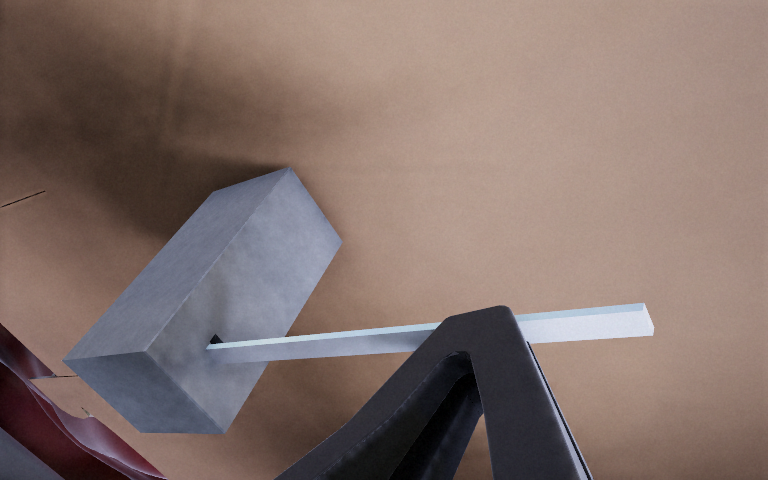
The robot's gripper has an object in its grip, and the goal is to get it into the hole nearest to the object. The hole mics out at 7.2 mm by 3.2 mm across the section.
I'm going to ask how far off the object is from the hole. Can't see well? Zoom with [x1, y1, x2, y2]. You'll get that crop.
[160, 310, 280, 430]
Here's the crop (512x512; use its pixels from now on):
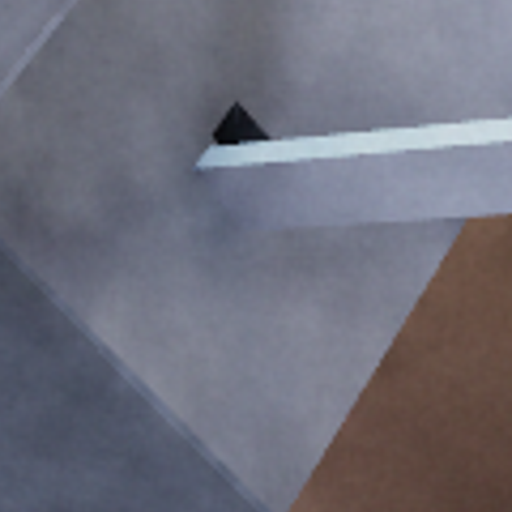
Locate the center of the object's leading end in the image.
(227, 189)
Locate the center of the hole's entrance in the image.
(255, 153)
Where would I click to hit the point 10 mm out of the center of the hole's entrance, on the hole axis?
(353, 142)
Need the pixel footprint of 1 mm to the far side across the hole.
11.8
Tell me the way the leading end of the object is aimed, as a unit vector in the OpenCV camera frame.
[-0.79, 0.16, 0.59]
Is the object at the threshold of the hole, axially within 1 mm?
yes
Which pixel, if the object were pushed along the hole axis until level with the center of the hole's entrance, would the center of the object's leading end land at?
(225, 189)
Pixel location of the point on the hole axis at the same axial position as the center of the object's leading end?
(257, 153)
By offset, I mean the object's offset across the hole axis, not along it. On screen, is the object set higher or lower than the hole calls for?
lower
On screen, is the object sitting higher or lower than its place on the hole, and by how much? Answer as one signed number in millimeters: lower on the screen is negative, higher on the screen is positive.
-2 mm
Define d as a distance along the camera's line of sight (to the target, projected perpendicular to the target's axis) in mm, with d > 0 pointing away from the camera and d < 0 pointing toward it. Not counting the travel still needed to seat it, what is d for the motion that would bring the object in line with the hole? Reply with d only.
3
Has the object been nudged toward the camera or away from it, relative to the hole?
Toward it
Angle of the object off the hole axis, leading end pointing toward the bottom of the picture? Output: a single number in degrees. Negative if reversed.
-1
